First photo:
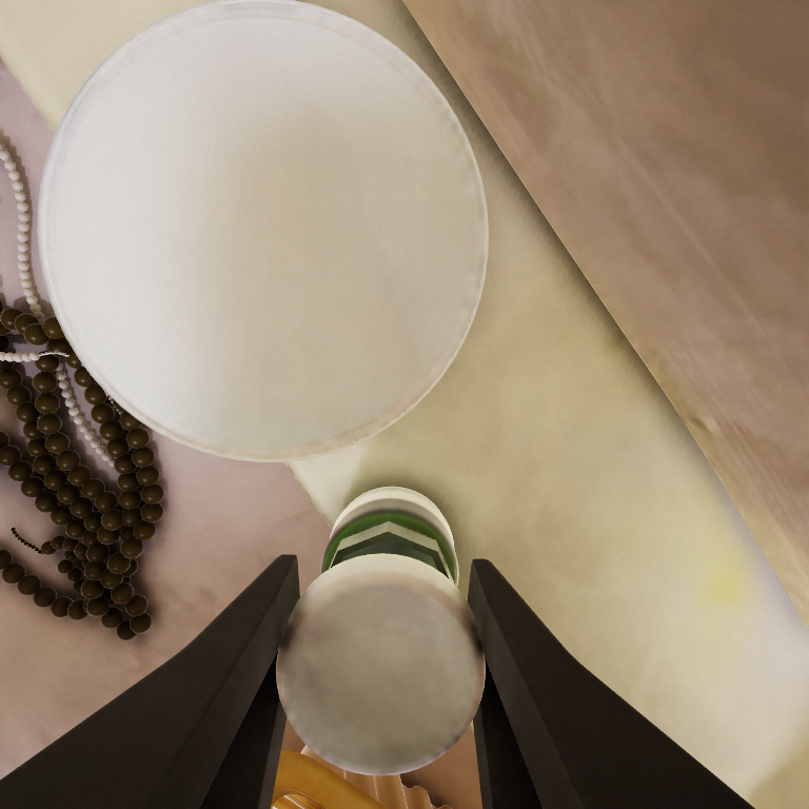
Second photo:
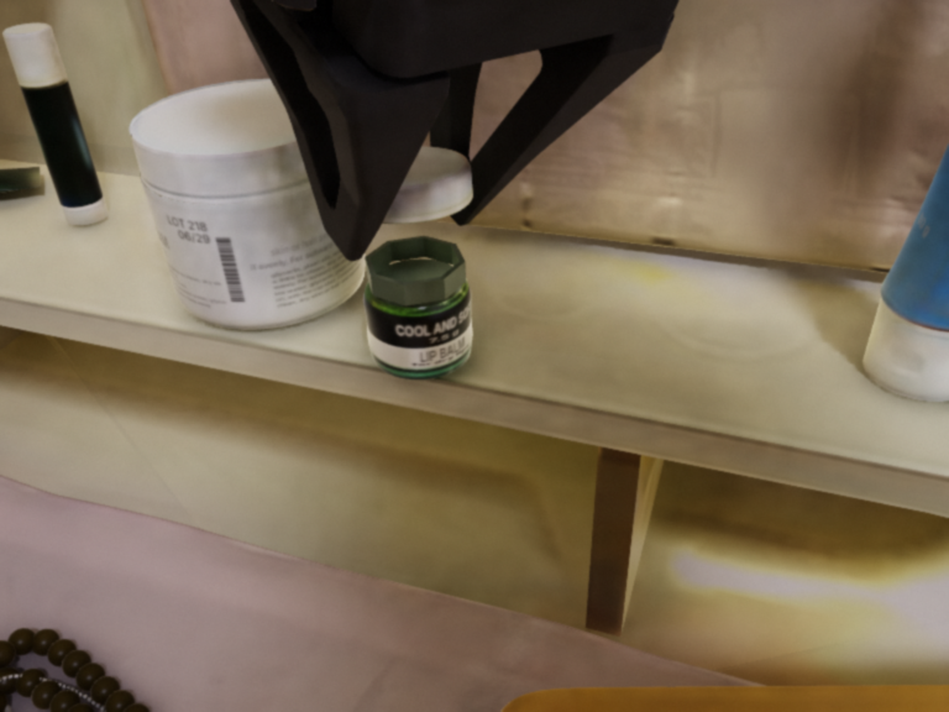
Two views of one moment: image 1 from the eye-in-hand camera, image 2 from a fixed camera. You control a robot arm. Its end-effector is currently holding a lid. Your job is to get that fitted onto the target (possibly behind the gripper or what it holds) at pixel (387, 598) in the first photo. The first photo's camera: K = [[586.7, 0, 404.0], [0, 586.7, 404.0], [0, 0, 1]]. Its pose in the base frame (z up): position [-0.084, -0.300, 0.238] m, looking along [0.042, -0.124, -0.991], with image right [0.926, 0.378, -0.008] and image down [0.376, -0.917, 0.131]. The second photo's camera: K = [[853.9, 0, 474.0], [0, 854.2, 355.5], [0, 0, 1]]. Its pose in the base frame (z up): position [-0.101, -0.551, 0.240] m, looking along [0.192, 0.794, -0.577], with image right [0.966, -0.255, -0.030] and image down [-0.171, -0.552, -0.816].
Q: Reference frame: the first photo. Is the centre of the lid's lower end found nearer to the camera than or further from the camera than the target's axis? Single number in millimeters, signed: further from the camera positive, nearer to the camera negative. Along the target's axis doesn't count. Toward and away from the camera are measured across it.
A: 0.4
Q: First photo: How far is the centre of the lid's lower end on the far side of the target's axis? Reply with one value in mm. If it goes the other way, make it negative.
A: 0.4
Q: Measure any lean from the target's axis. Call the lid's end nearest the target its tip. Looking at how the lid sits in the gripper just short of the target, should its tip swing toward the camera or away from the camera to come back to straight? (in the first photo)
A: Its tip should swing 4° toward the camera.
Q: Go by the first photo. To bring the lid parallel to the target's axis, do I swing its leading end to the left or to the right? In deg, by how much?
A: right, 1 deg
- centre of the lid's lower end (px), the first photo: [382, 649]
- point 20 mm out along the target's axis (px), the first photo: [383, 655]
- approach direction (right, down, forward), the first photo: [0.01, -0.13, 0.99]
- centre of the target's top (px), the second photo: [414, 259]
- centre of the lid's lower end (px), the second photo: [409, 199]
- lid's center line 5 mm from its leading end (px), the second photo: [408, 181]
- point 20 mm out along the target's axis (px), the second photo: [409, 190]
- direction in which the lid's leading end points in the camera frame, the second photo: [0.06, 0.85, 0.53]
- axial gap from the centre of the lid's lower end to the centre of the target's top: 17.5 mm
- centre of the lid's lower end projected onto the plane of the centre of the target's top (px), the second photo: [414, 260]
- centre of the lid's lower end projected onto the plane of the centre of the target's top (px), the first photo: [386, 600]
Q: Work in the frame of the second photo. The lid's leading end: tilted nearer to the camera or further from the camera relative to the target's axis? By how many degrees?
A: nearer, 4 deg
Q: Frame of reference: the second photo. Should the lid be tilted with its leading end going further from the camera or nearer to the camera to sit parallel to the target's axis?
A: further
